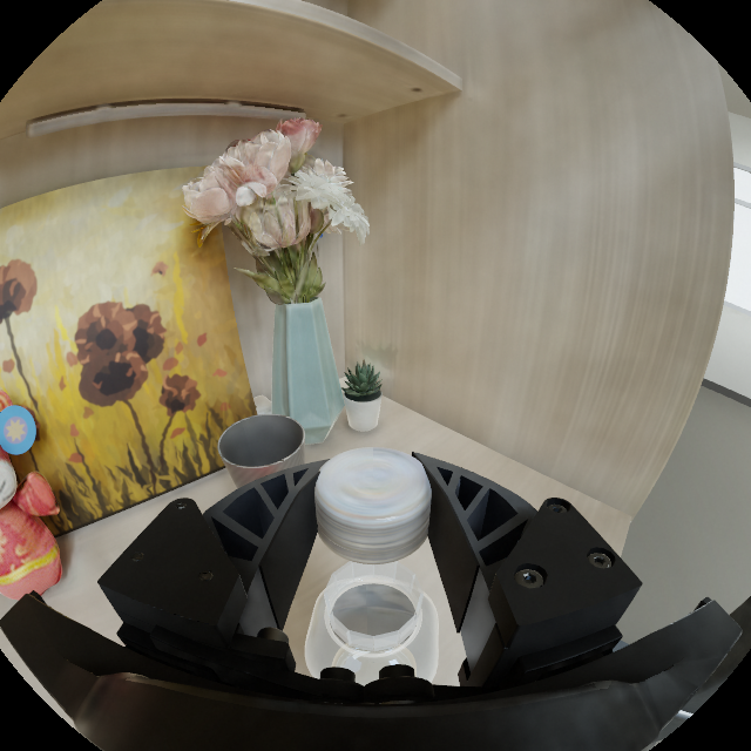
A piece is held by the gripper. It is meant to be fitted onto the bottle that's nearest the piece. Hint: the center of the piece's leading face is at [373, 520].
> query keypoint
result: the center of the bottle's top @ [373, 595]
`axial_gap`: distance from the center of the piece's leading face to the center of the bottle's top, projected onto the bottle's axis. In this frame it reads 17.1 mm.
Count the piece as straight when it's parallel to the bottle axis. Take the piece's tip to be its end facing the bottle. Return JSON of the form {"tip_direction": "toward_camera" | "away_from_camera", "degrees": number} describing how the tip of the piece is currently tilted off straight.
{"tip_direction": "toward_camera", "degrees": 5}
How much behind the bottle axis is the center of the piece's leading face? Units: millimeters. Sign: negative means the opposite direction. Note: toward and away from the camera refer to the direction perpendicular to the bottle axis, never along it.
+22.4
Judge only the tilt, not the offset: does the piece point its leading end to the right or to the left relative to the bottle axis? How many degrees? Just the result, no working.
0°
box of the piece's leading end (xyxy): [316, 485, 430, 565]
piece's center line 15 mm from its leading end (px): [373, 490]
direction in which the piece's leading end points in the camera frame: [0.00, 0.94, 0.35]
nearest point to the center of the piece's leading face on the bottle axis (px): [373, 573]
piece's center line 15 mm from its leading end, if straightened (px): [373, 493]
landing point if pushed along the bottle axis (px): [373, 546]
